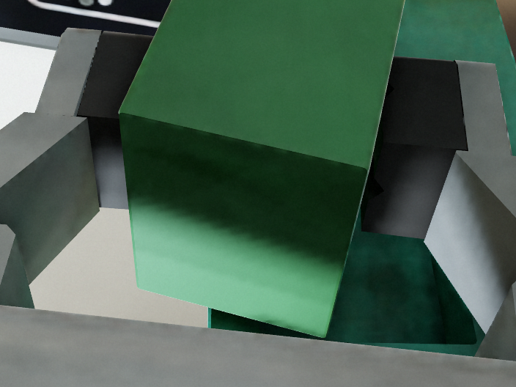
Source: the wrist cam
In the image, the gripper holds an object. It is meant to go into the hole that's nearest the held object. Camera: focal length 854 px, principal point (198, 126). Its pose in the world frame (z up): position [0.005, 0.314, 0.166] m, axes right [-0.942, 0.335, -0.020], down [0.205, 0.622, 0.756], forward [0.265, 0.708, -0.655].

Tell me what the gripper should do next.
Roll the object 15 degrees anticlockwise, as seen from its rear end. Shift the object 13.5 mm to the right and 3.4 mm away from the viewer. Then guide it straight in.
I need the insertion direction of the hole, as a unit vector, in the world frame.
[0.34, 0.94, 0.00]
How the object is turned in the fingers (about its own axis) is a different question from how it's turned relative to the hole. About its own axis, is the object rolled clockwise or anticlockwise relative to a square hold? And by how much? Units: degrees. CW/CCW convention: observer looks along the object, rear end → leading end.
Clockwise, 10 degrees
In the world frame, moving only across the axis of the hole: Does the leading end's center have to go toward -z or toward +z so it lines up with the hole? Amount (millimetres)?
-z, 0.6 mm
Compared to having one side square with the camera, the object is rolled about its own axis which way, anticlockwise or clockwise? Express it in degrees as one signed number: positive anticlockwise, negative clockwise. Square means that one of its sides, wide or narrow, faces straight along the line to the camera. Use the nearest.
-9
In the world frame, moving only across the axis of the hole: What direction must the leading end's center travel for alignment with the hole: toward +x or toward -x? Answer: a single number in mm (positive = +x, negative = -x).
-13.1
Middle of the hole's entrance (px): (353, 215)
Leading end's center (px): (263, 200)
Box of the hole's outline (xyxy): [253, 111, 477, 344]
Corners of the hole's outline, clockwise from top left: (253, 111), (429, 114), (477, 344), (260, 340)
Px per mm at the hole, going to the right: 6.7
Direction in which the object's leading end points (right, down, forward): [0.00, 0.65, 0.76]
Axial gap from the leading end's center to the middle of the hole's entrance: 4.3 mm
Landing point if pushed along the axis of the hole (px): (261, 217)
